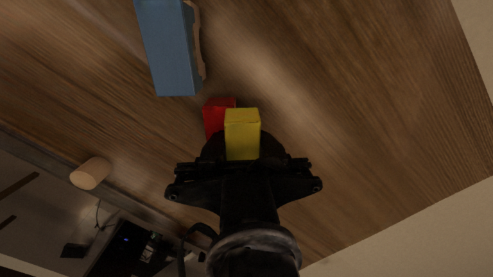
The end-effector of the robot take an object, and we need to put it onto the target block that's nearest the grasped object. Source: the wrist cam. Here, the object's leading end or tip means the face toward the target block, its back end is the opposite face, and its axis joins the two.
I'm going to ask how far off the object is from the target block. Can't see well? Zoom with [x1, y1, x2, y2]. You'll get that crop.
[160, 50, 290, 180]
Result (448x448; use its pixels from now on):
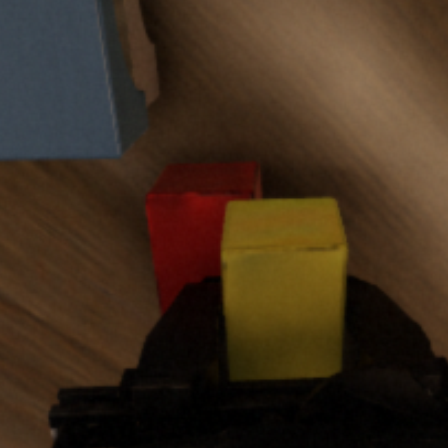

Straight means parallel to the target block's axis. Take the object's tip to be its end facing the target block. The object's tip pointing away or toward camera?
toward

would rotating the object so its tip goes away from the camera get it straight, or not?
yes

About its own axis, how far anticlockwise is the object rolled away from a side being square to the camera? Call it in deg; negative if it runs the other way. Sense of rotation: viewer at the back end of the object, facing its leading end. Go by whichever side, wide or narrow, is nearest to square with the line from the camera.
-3.8

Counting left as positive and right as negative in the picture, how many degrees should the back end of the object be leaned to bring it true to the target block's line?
4.4°

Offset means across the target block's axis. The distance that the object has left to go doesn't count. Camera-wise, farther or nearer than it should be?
Nearer

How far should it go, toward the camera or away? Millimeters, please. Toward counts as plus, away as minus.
-5 mm

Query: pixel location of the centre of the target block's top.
(208, 291)

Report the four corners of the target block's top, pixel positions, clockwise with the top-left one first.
(141, 192), (255, 190), (264, 376), (167, 378)

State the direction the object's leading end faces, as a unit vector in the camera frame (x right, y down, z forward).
[-0.07, -0.53, 0.84]

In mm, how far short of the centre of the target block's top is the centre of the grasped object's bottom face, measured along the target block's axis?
5 mm

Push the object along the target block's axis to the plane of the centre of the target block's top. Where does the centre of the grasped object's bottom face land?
(281, 287)
